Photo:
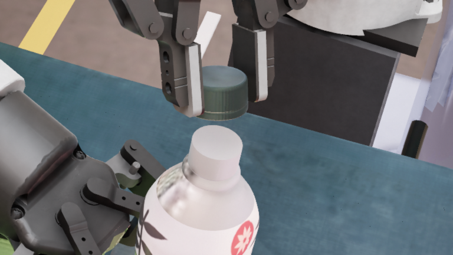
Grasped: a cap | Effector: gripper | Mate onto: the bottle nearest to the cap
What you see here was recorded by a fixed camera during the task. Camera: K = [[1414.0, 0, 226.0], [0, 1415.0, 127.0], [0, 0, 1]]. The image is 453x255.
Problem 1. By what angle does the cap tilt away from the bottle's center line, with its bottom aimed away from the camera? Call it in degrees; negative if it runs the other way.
-13.6
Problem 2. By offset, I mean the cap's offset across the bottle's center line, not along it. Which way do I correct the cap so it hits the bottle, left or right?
right
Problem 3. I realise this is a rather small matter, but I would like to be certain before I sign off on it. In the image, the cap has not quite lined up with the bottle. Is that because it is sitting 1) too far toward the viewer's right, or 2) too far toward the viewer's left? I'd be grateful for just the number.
2
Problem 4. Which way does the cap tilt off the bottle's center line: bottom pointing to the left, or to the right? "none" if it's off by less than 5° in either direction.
right
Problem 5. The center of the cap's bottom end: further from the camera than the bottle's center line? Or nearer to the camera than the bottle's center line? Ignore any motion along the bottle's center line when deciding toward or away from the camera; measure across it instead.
nearer
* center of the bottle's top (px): x=217, y=142
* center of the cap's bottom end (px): x=216, y=107
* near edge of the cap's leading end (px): x=212, y=121
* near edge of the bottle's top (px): x=213, y=158
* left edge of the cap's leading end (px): x=185, y=106
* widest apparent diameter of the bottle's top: 51 px
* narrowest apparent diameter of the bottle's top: 33 px
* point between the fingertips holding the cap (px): x=219, y=91
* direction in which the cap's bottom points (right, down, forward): [-0.02, 0.90, 0.44]
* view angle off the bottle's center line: 49.5°
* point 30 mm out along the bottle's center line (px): x=226, y=98
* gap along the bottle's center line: 24.4 mm
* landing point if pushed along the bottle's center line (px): x=209, y=143
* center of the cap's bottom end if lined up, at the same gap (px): x=224, y=106
